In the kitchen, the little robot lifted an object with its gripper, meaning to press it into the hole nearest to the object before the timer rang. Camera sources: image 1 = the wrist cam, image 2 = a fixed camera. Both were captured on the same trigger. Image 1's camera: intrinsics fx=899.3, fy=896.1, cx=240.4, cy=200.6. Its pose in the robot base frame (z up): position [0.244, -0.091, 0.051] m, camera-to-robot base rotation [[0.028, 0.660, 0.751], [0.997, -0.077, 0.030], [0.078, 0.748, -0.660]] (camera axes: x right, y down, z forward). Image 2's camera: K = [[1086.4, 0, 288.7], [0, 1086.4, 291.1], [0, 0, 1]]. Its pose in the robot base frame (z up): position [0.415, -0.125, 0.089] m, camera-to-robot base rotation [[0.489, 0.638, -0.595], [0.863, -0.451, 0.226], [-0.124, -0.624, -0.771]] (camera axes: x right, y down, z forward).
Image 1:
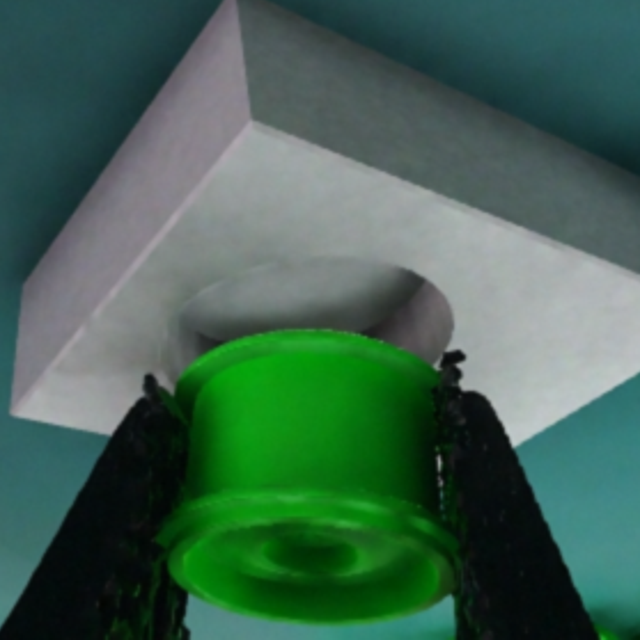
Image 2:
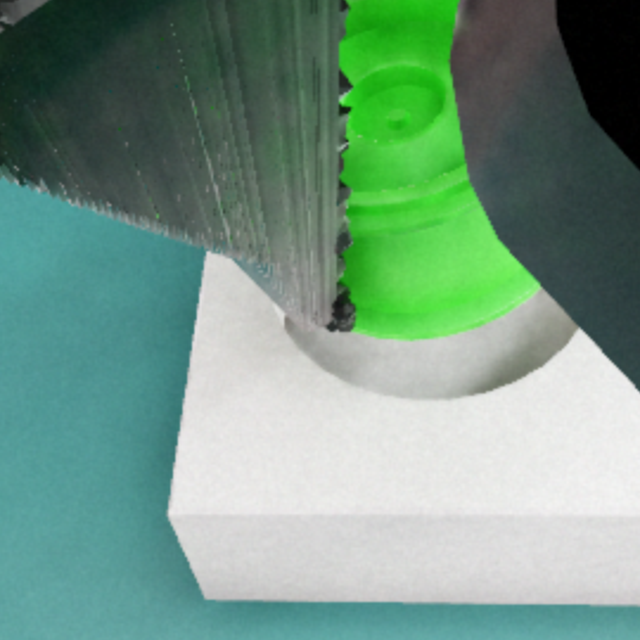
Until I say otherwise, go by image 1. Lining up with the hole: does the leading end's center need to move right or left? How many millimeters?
right, 0.1 mm

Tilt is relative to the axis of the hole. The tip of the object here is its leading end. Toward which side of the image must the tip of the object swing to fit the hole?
Left

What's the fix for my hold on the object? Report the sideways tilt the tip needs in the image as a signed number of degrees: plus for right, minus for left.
-8°

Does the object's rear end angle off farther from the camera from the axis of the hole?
no
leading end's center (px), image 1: [313, 399]
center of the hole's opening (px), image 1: [306, 347]
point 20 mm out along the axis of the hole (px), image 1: [328, 495]
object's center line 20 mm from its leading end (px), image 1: [309, 561]
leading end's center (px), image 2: [425, 220]
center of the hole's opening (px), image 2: [429, 264]
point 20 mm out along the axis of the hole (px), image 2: [425, 142]
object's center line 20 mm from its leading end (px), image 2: [392, 96]
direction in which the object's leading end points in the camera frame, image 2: [0.27, 0.57, 0.78]
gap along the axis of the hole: 7.8 mm
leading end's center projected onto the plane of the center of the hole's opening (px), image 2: [427, 264]
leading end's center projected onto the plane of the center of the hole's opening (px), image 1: [305, 346]
